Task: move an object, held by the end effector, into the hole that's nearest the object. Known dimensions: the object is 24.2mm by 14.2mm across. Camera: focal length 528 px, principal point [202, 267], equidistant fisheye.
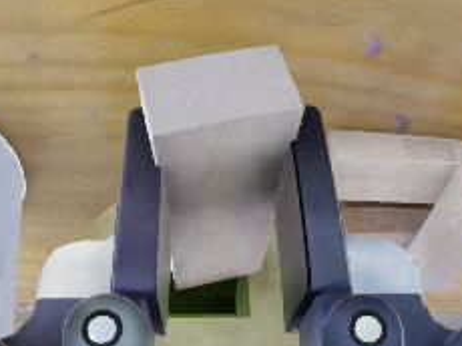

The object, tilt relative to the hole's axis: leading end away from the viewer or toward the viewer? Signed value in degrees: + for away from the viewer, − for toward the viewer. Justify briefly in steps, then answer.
If it were straight, the object would be seen about 32° from end-on
It's seen about 21° from end-on
Its back end leans 32 - 21 = 11° toward the viewer, so its leading end points away from the viewer
Answer: 11
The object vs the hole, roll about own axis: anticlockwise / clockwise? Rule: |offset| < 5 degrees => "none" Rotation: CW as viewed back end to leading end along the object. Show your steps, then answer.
Across its leading end, its midline runs from [171, 267] to [253, 249]
Matched to the hole, that would run from [170, 259] to [254, 257]
So it's rolled about 12° anticlockwise
Answer: anticlockwise
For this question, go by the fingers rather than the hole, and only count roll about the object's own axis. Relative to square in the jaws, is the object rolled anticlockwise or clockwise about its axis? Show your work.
Across its leading end, its midline runs from [171, 267] to [253, 249]
Square in the fingers, that would run from [170, 258] to [254, 258]
So it's rolled about 13° anticlockwise
Answer: anticlockwise
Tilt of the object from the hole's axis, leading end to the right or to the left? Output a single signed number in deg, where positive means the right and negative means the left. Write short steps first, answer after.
Leading end at [212, 258]
50 mm back along its center line: [215, 168]
If it were straight, that would be at [221, 132]
The difference has a component of 4.1 px to the left
At about 4.89 px/mm, that's 4.1 / 4.89 = 0.8 mm
Its back end leans asin(0.8 / 50) = 1° that way, so its leading end points to the right
Answer: 1
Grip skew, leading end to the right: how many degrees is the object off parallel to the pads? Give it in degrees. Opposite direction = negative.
1
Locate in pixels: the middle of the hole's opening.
[197, 286]
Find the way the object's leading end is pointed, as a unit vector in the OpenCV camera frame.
[0.00, 0.34, 0.94]
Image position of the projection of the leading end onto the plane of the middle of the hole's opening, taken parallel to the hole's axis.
[210, 287]
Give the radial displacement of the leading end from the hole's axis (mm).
4.1 mm
